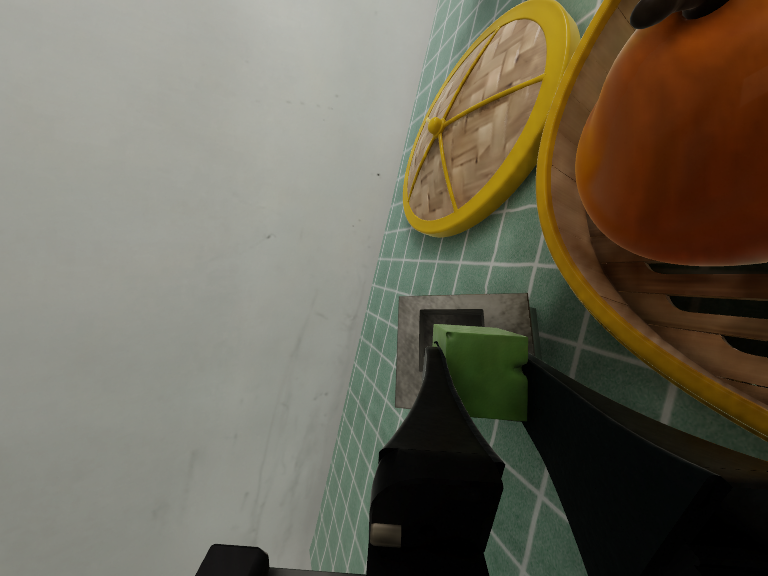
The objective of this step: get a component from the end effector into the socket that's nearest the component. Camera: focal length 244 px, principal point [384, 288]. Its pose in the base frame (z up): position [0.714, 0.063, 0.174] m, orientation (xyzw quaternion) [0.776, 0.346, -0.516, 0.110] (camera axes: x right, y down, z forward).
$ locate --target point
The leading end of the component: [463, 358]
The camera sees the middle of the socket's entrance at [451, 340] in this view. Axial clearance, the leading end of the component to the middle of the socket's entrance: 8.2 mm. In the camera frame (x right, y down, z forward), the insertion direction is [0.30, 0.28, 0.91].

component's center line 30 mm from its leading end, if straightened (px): [463, 356]
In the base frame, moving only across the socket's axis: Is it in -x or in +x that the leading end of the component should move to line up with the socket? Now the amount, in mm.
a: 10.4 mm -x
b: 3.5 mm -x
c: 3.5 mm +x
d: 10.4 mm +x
a
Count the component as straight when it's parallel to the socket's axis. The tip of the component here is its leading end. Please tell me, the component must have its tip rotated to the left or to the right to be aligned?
To the right.
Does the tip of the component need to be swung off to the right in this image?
Yes.
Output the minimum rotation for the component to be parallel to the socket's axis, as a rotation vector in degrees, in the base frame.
[8, -18, 9]
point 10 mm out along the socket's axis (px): [450, 339]
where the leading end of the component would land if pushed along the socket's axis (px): [463, 358]
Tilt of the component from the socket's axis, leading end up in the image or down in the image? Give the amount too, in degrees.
up, 14°
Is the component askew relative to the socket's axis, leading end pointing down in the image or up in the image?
up
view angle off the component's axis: 21°
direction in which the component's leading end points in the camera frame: [0.01, 0.05, 1.00]
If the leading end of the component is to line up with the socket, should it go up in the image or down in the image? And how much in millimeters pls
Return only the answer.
up, 9.8 mm
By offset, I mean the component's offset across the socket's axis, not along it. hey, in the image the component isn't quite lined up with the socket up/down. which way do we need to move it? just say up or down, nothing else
up
